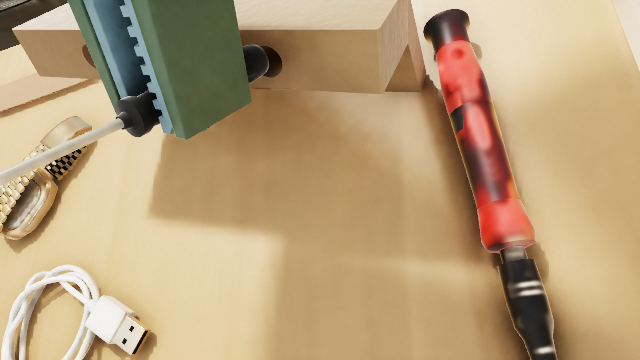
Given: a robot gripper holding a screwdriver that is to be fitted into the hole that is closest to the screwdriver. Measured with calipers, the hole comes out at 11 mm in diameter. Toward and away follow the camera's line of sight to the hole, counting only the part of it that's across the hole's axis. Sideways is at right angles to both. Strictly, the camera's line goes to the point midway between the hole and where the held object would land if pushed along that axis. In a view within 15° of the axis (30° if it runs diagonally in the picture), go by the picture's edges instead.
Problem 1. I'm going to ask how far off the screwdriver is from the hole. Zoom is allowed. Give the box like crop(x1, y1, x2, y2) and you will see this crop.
crop(220, 10, 330, 120)
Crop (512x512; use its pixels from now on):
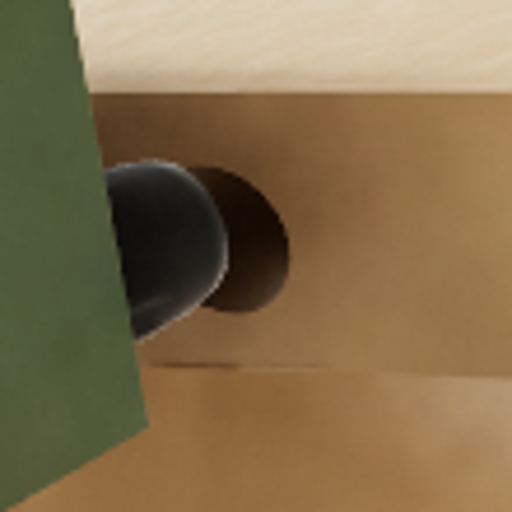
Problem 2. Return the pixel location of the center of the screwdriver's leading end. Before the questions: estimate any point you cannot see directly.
(180, 228)
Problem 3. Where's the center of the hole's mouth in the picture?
(217, 241)
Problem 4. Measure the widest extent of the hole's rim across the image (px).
164
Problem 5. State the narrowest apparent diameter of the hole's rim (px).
125
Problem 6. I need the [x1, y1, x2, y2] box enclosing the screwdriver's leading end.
[123, 155, 238, 298]
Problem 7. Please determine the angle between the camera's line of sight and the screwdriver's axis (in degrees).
42.6
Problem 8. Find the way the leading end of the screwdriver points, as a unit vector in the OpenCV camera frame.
[0.51, -0.48, 0.71]
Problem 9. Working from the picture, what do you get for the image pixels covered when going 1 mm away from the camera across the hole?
11.4
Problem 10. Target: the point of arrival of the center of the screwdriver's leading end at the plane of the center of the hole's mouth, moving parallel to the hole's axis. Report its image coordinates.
(228, 181)
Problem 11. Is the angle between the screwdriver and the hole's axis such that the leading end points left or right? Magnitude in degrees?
12.9 degrees right
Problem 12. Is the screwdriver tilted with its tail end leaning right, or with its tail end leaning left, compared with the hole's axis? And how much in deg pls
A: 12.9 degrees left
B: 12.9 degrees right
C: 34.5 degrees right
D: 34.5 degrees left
A
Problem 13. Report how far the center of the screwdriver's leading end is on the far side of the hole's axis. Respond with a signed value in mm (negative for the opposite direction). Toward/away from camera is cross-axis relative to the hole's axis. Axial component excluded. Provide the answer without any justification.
-4.2
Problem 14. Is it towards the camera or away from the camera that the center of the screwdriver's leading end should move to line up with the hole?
Away
